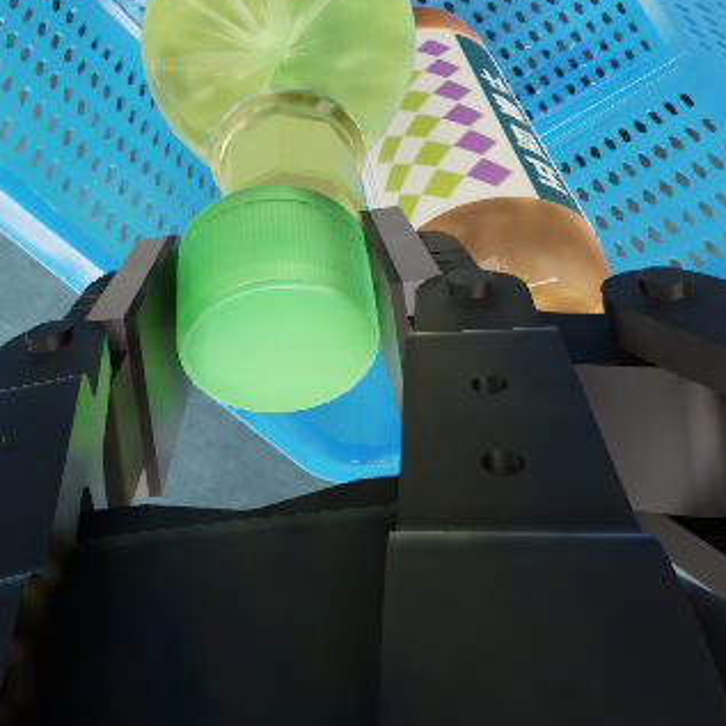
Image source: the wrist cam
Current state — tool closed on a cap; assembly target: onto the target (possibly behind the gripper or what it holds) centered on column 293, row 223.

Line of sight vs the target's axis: 42°
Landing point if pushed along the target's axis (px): (271, 228)
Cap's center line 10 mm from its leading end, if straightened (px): (274, 304)

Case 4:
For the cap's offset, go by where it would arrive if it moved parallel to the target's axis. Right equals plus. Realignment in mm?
3.8 mm

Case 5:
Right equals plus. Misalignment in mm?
-3.8 mm

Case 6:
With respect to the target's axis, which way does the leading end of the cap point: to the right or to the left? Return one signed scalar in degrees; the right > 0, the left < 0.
-1
